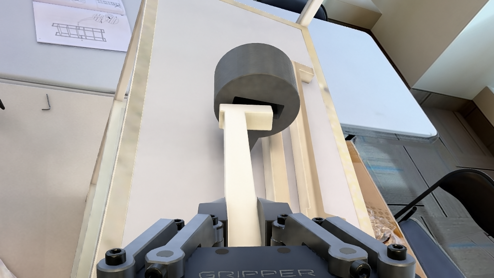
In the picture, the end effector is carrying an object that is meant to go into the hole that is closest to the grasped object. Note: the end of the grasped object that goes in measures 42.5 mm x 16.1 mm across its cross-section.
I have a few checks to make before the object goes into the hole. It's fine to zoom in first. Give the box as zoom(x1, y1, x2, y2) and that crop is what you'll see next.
zoom(100, 28, 350, 278)
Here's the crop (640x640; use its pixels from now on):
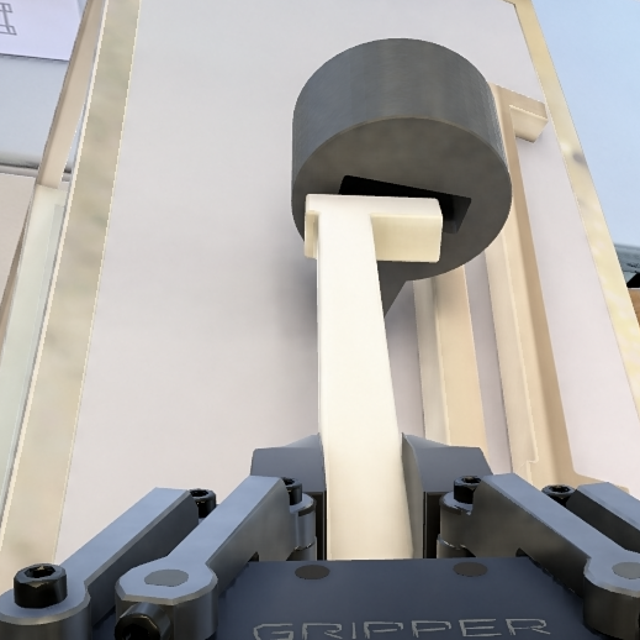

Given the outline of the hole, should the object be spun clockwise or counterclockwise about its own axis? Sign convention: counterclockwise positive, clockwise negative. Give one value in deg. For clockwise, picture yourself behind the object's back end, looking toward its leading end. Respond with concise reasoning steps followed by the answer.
Across its leading end, its midline runs from (305, 215) to (436, 220)
Matched to the hole, that would run from (306, 203) to (434, 232)
So it's rolled about 11° counterclockwise
Final answer: -11

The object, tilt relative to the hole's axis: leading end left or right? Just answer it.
Left

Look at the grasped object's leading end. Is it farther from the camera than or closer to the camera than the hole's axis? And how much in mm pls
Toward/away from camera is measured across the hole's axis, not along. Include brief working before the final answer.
Leading end at (371, 218), hole at (402, 205)
Gap along the axis ≈ 4.9 mm
Pushed straight in, it lands at (370, 208)
Its miss has a component of 0.1 px farther from the camera
Scale that way ≈ 2.3 px/mm
Offset = 0.1 / 2.3 = 0.0 mm
Final answer: 0.0 mm

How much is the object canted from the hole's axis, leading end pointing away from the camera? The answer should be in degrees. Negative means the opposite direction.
20

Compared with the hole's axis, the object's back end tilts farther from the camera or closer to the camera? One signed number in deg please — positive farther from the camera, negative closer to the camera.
-20

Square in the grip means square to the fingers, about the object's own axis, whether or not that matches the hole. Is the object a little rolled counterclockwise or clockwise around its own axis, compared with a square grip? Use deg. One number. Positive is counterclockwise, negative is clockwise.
-2
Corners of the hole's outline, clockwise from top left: (344, 174), (472, 198), (456, 234), (331, 212)
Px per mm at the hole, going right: 3.1
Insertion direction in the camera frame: [-0.04, -0.72, 0.70]
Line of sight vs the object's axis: 23 degrees
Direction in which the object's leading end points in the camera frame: [-0.05, -0.44, 0.90]
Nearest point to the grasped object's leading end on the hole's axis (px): (403, 215)
